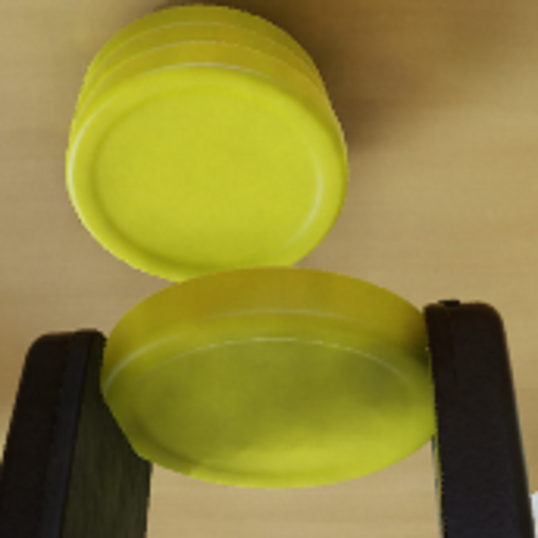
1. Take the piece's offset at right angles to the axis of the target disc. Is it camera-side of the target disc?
No.

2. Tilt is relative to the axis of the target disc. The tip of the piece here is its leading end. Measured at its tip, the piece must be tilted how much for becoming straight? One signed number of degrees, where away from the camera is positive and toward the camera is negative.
+7°

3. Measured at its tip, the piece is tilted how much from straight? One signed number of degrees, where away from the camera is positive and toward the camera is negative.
-7°

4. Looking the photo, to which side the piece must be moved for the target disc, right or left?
Left
